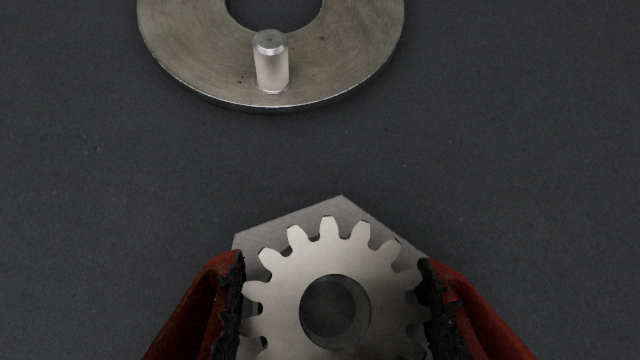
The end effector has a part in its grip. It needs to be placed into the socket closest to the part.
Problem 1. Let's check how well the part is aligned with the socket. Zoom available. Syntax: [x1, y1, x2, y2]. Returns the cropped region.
[160, 80, 440, 360]
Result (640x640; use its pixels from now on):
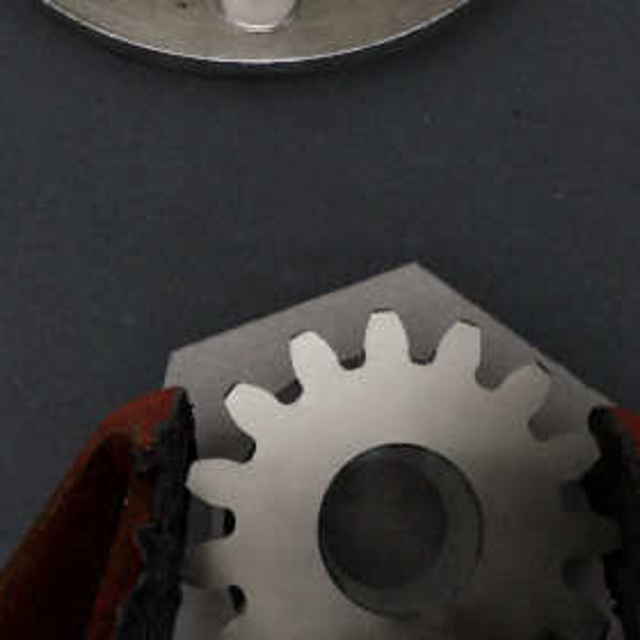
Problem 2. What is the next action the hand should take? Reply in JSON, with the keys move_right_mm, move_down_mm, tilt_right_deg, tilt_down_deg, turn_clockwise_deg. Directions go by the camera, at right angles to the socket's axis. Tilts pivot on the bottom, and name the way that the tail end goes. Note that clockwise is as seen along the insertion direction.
{"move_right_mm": 0.4, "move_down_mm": -0.4, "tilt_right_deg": 1, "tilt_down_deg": -8, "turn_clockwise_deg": 0}
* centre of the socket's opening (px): (385, 522)
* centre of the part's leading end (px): (384, 522)
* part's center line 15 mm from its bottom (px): (393, 525)
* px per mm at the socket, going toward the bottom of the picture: 8.3
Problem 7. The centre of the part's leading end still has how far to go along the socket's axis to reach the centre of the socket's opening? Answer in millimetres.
Hard to tell when looking along the axis: about 0 to 13 mm. A look from the side would settle it.
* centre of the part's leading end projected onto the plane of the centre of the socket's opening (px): (382, 526)
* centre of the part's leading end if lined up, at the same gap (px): (387, 518)
